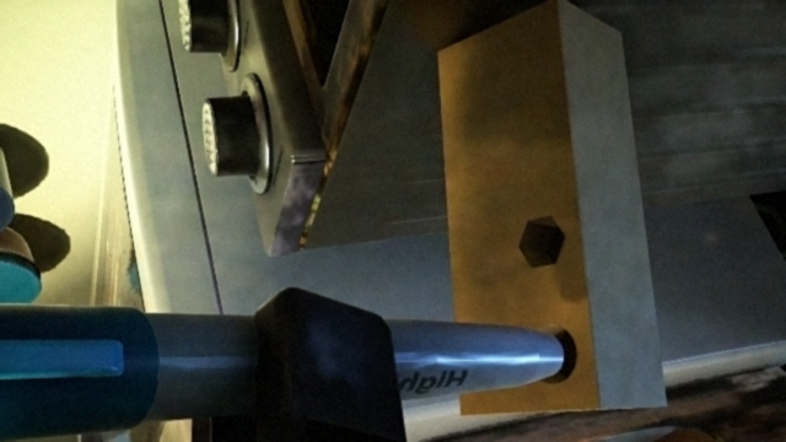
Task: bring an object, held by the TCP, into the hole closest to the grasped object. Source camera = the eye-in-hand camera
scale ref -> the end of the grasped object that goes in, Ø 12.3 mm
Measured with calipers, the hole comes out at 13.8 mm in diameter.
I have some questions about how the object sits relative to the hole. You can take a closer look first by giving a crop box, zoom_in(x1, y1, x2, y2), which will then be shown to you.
zoom_in(350, 142, 650, 442)
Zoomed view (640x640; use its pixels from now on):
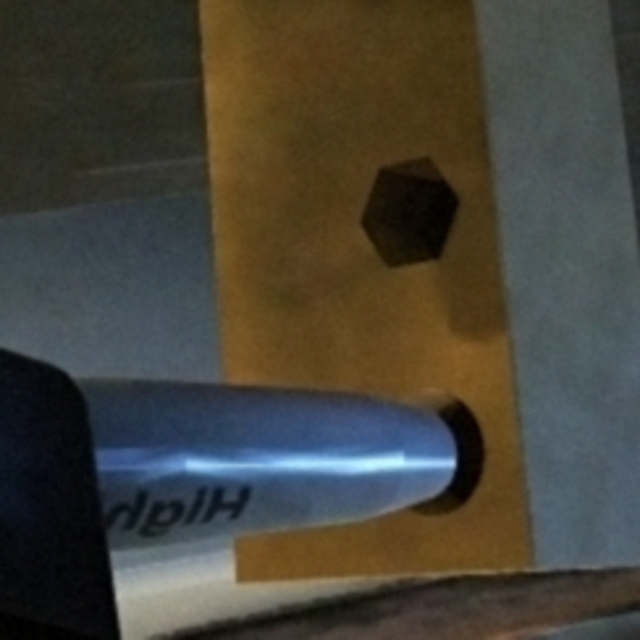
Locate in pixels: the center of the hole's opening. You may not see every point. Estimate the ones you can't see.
(430, 452)
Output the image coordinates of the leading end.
(418, 454)
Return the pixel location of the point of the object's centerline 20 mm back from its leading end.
(301, 457)
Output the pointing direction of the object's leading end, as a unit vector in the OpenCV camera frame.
[0.69, 0.10, 0.72]
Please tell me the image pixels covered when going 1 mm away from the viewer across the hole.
7.7
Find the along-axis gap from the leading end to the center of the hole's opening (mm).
12.6
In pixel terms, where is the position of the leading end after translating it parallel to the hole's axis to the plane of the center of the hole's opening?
(487, 457)
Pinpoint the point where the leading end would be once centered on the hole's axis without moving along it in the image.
(361, 449)
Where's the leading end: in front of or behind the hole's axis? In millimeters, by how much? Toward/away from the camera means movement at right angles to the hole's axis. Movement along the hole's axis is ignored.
7.2 mm in front
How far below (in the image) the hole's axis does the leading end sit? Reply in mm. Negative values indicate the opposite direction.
0.2
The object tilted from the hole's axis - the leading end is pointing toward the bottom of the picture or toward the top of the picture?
up
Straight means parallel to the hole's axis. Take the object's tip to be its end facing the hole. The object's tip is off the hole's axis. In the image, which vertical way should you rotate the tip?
Down
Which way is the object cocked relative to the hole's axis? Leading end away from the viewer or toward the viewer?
away
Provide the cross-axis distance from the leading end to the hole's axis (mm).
7.2
